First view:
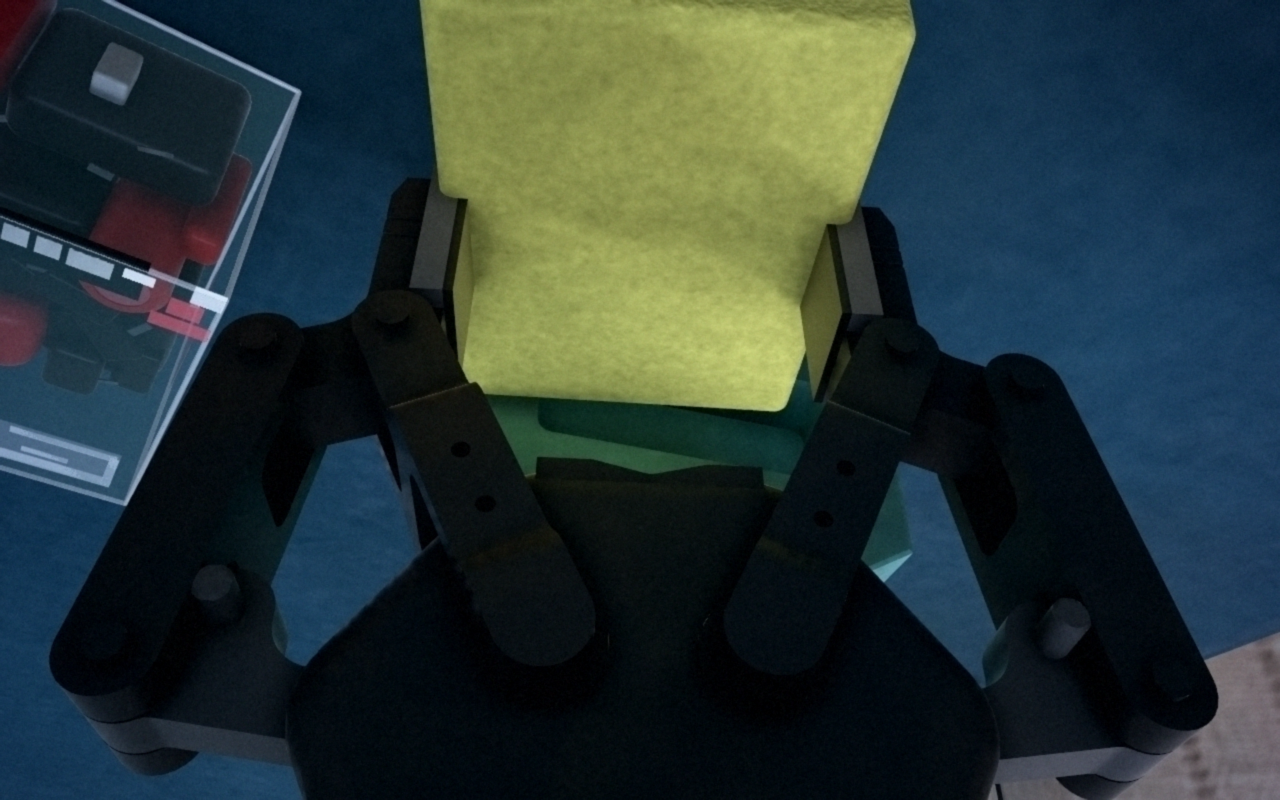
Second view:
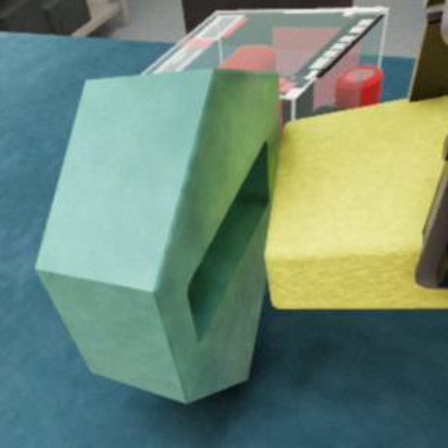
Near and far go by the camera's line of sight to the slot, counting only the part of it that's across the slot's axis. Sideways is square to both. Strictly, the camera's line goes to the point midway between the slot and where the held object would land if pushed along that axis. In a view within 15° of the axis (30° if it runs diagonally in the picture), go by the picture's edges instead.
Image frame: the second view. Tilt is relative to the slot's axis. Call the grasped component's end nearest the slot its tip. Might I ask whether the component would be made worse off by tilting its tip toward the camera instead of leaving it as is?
Yes
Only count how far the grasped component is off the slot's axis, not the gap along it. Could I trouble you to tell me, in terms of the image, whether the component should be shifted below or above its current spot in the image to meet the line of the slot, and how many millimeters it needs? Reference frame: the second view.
Below, 10.7 mm
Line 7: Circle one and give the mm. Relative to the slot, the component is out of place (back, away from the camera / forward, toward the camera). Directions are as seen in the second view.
Back, away from the camera, 16.0 mm
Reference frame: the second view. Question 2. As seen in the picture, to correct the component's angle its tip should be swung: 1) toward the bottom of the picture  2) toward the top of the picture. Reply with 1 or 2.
2
